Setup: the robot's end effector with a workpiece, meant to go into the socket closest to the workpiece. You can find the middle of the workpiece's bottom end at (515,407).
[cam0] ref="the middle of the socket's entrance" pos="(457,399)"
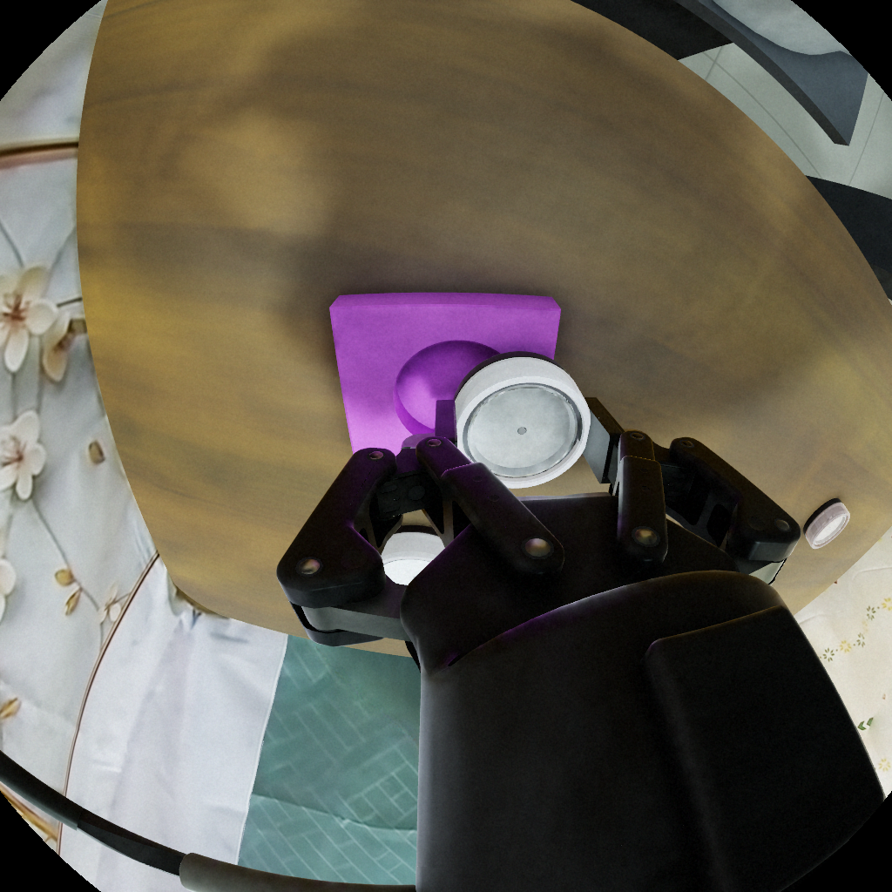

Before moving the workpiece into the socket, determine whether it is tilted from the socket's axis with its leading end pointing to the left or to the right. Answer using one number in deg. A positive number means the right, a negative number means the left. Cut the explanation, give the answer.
-2
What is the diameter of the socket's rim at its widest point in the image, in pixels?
130 px
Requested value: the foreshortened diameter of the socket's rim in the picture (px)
109 px
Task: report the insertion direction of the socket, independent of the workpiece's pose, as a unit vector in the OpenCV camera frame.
[0.01, -0.63, 0.77]
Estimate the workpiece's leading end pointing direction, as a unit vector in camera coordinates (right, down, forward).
[-0.01, -0.62, 0.79]
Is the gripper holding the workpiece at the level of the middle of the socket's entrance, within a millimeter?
No
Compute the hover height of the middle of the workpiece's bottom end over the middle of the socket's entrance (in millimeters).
7 mm
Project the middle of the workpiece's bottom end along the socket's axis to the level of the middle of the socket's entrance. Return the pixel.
(513,399)
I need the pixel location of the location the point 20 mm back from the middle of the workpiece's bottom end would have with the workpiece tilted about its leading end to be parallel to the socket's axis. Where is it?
(521,434)
